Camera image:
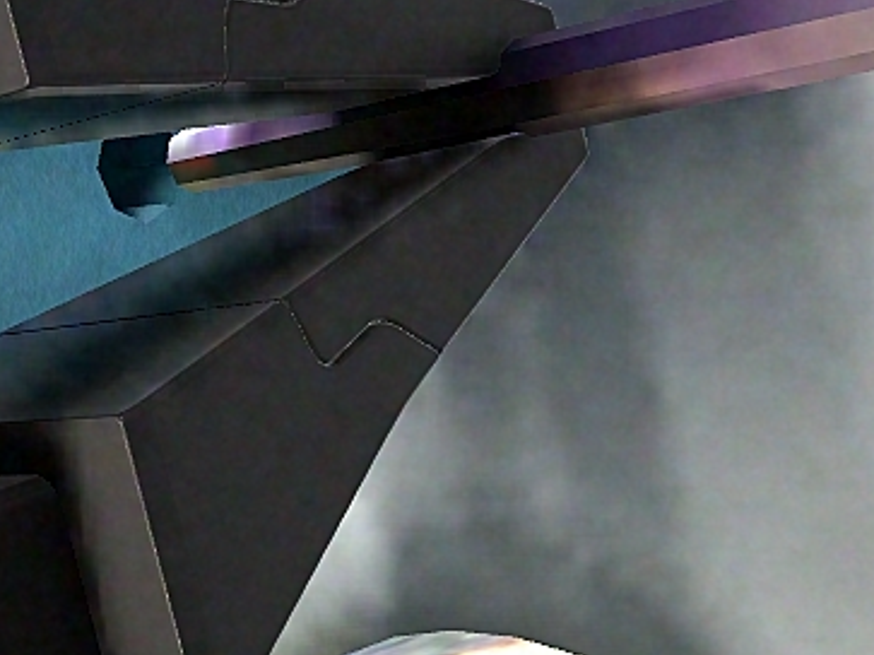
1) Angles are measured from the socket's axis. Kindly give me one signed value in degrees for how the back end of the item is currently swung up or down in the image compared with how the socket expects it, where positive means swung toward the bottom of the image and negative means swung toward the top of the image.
-4°
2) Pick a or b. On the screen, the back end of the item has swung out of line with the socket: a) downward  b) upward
b
